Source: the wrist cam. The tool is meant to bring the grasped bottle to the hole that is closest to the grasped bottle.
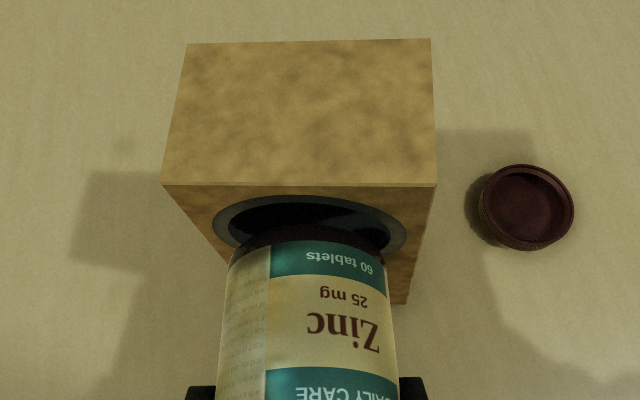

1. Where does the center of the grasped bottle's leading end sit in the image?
(307, 263)
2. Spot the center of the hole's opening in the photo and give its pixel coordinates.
(309, 236)
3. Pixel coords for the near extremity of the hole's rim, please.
(311, 202)
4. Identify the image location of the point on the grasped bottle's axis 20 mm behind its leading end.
(307, 325)
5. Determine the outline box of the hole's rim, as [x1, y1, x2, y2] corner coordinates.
[228, 202, 390, 261]
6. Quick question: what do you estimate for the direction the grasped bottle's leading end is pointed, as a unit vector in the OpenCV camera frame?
[-0.02, -0.79, 0.61]
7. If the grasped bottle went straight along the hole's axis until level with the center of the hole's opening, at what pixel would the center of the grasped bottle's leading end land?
(308, 244)
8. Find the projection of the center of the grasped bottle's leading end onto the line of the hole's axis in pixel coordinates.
(308, 255)
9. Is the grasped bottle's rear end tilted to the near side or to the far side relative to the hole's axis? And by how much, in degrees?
13.0° to the near side
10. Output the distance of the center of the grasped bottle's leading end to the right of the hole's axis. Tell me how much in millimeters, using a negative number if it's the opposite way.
-0.1
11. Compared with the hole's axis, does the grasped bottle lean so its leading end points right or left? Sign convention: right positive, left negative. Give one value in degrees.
-3.7
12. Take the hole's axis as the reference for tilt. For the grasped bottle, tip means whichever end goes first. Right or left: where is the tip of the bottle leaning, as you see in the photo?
left
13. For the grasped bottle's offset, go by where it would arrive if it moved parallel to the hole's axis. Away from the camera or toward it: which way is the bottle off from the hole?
away
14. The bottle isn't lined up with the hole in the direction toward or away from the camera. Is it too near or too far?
Too far
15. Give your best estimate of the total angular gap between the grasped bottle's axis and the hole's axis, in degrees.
13.5
